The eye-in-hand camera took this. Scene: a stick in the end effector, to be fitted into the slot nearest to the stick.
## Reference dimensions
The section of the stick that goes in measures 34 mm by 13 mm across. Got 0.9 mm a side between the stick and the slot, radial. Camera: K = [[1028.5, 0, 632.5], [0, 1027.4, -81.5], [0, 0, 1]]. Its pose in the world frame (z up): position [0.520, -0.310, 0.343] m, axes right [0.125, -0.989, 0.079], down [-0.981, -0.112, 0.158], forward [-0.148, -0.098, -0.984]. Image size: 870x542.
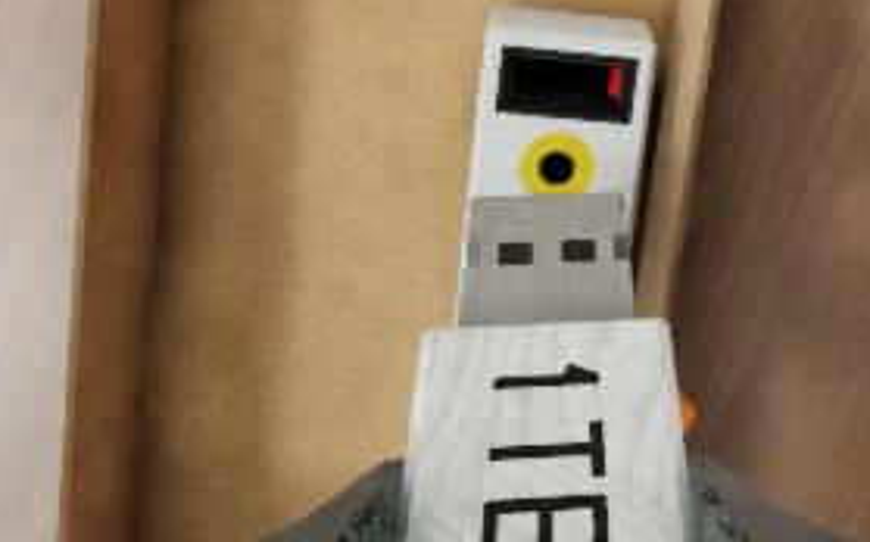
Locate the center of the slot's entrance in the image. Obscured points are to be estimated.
[567, 85]
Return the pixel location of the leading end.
[547, 211]
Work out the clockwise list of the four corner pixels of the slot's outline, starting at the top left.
[507, 51], [632, 63], [625, 118], [501, 107]
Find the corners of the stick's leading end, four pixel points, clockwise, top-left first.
[470, 193], [622, 187], [622, 228], [474, 235]
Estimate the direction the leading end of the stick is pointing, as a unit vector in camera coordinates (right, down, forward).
[-0.07, -0.48, 0.87]
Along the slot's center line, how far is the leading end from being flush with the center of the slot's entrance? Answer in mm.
Unclear at this size: roughly 76 to 109 mm. A closer look would help.
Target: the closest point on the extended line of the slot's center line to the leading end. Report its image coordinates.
[573, 214]
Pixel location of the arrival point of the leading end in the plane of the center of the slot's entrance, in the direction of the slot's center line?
[548, 83]
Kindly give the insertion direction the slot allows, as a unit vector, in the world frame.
[0.00, 0.00, -1.00]
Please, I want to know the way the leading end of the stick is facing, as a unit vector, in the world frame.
[0.33, 0.04, -0.94]
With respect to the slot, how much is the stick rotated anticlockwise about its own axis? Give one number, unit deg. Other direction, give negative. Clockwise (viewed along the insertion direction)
7.9
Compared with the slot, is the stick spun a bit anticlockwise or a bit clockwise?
anticlockwise
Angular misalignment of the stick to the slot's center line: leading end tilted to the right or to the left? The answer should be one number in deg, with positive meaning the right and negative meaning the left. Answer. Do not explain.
0.4
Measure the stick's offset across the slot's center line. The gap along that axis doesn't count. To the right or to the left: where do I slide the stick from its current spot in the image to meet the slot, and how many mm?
To the right, 5.8 mm
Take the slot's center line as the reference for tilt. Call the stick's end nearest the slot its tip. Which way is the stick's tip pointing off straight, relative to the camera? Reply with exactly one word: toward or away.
toward
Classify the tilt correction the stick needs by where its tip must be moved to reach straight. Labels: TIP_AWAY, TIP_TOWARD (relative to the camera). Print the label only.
TIP_AWAY
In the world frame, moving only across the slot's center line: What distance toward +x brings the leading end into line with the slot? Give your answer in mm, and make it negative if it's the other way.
-0.1
